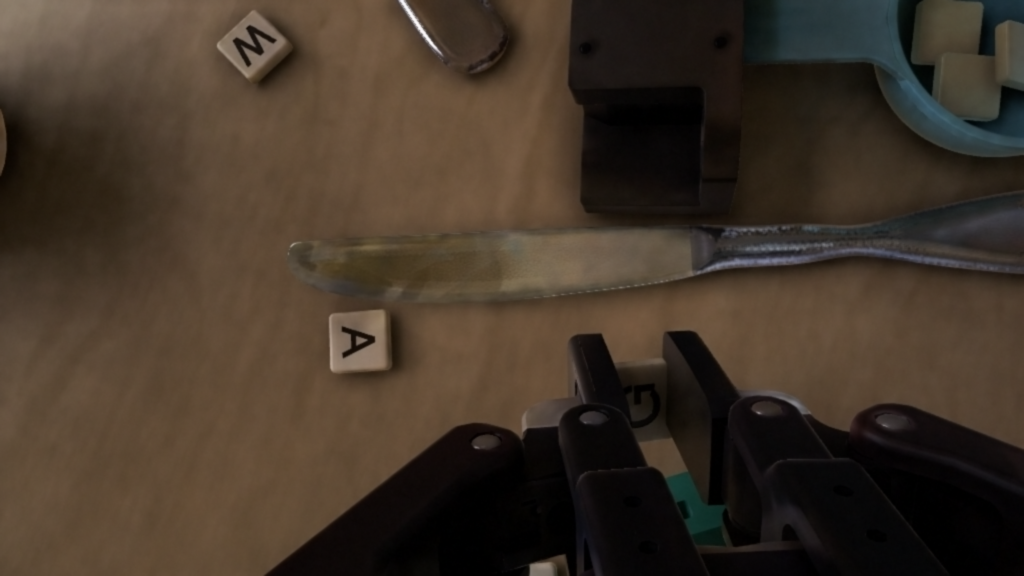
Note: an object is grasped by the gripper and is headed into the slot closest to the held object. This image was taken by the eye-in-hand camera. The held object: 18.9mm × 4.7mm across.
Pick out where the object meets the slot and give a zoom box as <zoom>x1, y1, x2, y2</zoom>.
<zoom>510, 270, 790, 550</zoom>
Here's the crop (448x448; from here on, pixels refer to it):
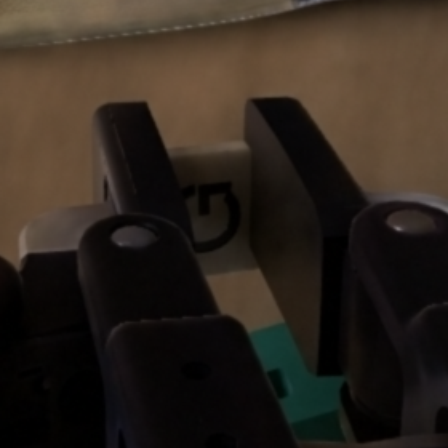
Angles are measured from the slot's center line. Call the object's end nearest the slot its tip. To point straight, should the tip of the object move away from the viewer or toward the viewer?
away
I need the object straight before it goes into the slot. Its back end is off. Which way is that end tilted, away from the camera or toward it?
Away from the camera.
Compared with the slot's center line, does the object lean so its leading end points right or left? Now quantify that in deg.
13° left
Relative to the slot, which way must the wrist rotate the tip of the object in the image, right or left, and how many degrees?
Right, 13 degrees
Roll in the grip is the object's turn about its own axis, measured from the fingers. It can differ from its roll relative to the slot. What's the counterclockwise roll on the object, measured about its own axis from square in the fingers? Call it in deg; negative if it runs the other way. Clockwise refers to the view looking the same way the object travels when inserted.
7
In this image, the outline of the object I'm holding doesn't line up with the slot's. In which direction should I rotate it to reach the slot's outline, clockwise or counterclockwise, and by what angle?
Clockwise, 5°.
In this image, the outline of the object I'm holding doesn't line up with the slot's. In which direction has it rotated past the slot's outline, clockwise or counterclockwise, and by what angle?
Counterclockwise, 5°.
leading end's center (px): (198, 272)
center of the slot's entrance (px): (220, 400)
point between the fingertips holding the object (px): (194, 162)
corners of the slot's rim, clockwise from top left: (149, 407), (281, 367), (295, 394), (157, 435)
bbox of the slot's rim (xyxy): [149, 367, 295, 435]
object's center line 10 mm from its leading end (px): (196, 208)
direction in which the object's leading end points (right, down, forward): [0.06, 0.97, 0.24]
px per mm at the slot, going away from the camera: 4.2
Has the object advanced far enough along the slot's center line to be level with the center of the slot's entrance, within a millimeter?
no
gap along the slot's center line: 22 mm
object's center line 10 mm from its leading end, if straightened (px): (180, 212)
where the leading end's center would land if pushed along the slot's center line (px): (234, 398)
